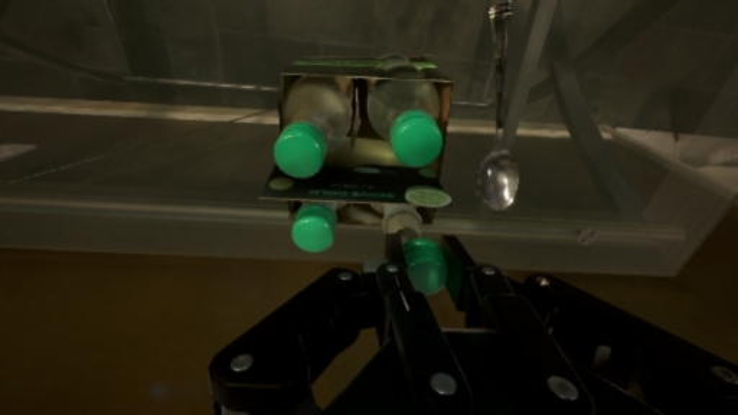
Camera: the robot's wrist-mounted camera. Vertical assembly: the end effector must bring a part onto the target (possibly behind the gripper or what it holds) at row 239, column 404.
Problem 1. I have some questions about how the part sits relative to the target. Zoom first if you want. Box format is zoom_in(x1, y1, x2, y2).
zoom_in(350, 170, 500, 320)
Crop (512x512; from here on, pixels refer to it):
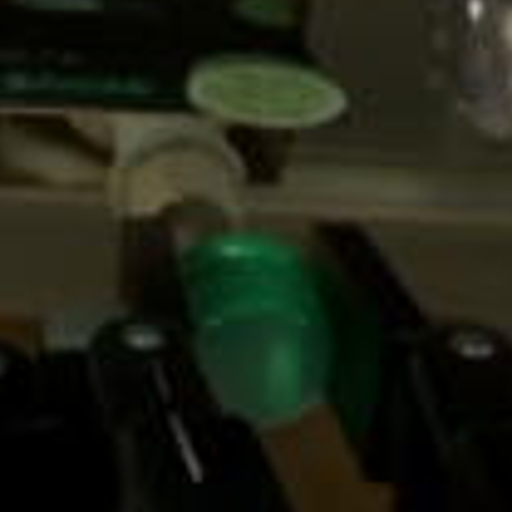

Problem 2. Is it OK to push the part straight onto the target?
Not yet. Shift the part 5.7 mm left and 4.9 mm away from the camera. Then slide it straight on.
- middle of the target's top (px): [186, 238]
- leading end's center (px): [232, 294]
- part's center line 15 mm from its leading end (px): [246, 365]
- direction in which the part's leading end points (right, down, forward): [-0.01, -0.55, 0.83]
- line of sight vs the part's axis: 43.1°
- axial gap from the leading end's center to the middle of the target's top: 21.9 mm
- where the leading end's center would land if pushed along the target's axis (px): [213, 210]
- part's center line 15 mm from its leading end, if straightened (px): [247, 363]
